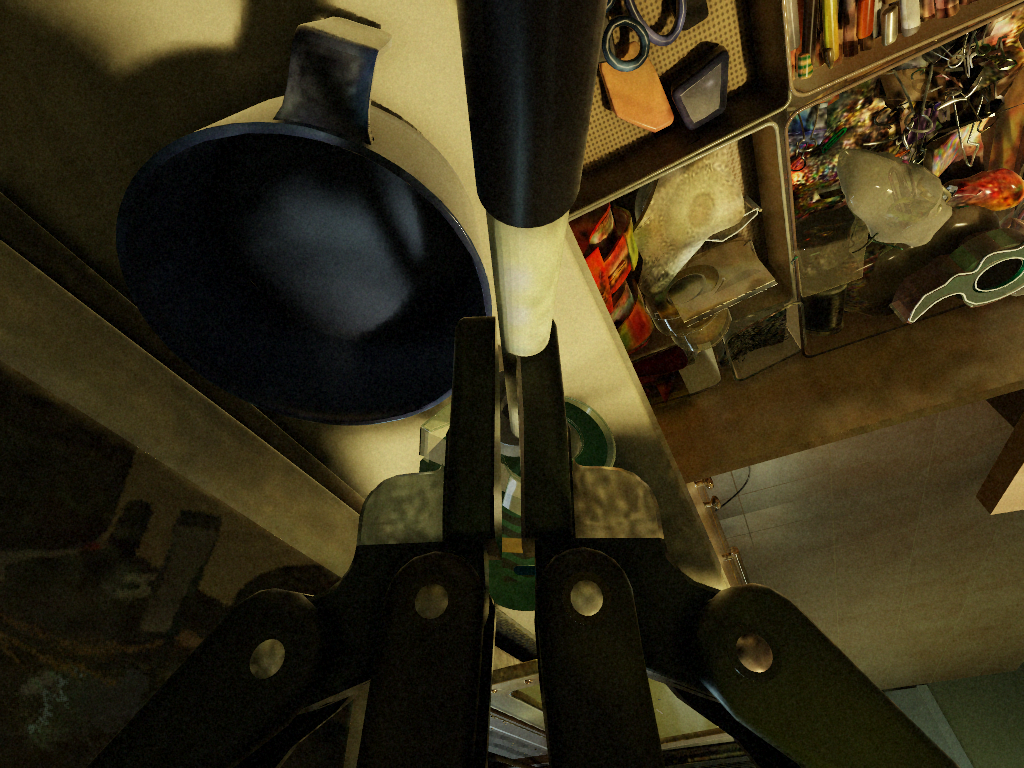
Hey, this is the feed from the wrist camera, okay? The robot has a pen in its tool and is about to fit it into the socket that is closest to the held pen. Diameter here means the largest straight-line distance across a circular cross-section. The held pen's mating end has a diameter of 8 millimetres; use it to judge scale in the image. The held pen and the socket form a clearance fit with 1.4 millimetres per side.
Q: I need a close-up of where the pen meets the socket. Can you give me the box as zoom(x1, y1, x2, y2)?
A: zoom(420, 360, 560, 500)
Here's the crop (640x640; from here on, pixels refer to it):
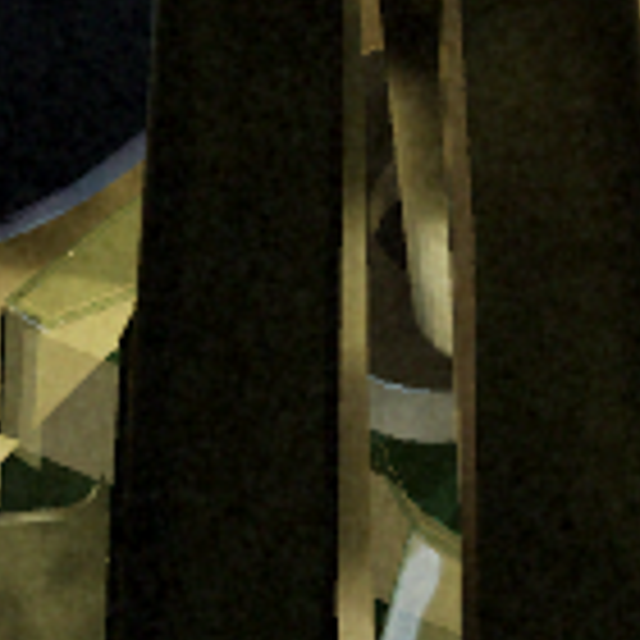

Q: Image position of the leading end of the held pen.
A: [470, 306]

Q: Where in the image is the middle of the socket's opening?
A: [442, 210]

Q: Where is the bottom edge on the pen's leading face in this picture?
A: [471, 362]

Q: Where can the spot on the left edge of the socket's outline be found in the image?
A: [369, 210]

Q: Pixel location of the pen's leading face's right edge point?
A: [527, 305]

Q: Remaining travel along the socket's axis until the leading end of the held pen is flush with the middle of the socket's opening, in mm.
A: Hard to tell when looking along the axis: roughly 1 to 19 mm. A side view would settle it.

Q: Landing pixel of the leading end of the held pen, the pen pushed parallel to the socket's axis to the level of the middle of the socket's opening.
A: [467, 321]

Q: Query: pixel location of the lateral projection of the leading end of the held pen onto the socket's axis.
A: [444, 190]

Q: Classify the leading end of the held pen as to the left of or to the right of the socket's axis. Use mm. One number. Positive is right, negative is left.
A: 1.8

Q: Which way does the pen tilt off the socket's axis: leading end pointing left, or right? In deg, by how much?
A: Can't tell exactly from this view: somewhere between 13° left and 39° right. I'd look again from closer, or from another side.

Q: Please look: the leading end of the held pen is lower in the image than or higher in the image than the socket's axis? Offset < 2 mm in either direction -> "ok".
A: Lower

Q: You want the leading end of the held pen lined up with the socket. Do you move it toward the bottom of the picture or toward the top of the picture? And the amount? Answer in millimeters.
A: 8.3 mm up

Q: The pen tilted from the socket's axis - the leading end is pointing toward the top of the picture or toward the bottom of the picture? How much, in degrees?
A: Can't tell exactly from this view: probably between 17° up and 34° down. A closer look or another angle would help.
